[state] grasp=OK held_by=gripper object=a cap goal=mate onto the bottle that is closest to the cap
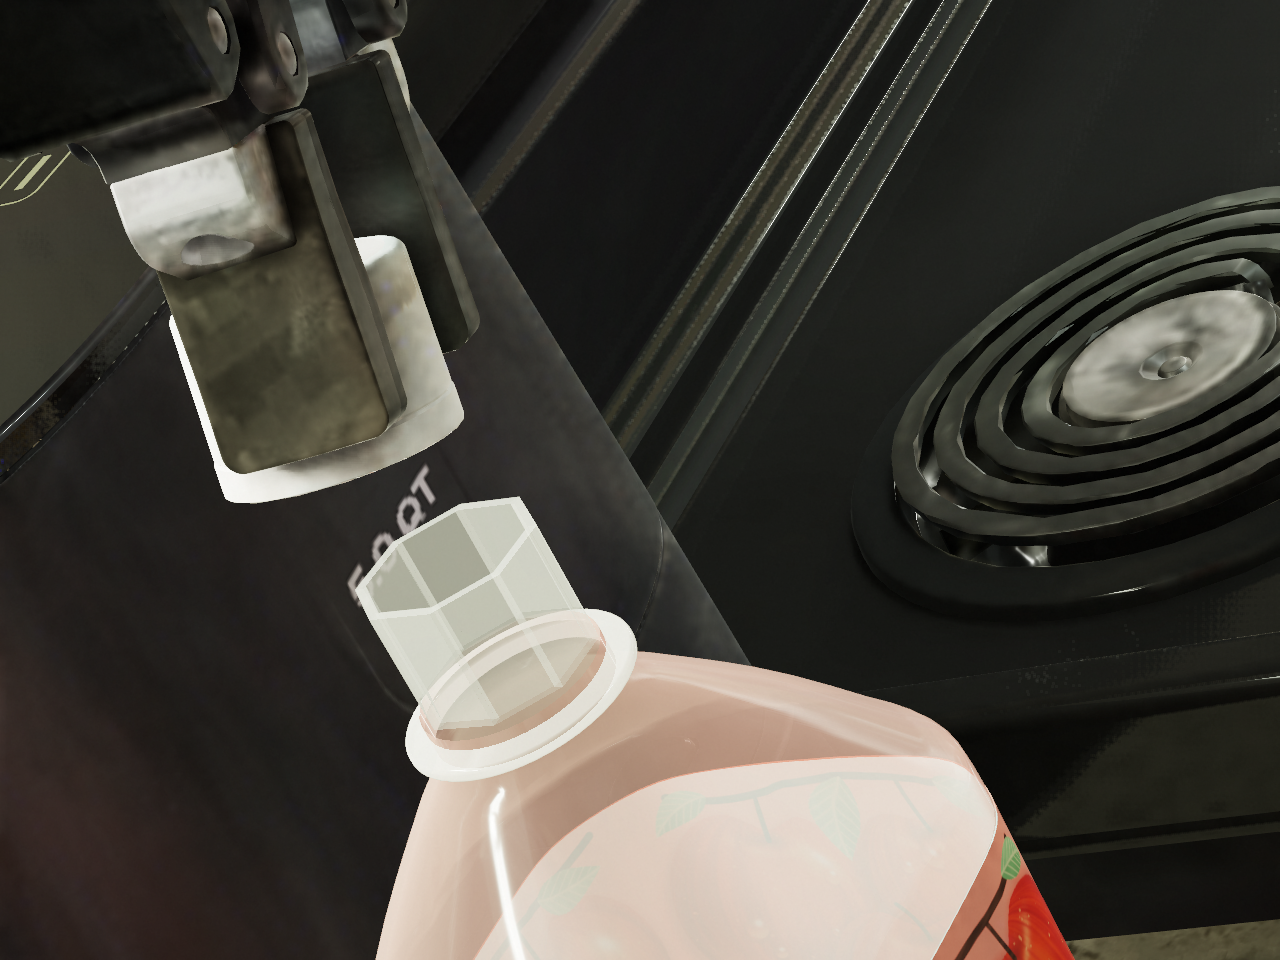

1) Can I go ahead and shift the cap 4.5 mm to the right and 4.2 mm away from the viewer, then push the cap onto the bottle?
Not yet. Swing the cap's upper end 11° to the left and 11° toward the viewer, pivoting on its leading end. Then make that move, and push it straight on.
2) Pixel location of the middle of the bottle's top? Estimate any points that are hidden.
(445, 557)
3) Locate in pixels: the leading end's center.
(344, 456)
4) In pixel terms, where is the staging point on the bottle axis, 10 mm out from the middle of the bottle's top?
(408, 492)
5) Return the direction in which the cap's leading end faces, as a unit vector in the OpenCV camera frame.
[0.30, 0.93, 0.23]
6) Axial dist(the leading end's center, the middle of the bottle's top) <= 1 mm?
no
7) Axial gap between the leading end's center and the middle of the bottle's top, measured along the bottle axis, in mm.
20.2 mm
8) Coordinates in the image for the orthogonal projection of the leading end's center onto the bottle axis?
(370, 425)
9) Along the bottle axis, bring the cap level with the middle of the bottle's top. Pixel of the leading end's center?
(421, 587)
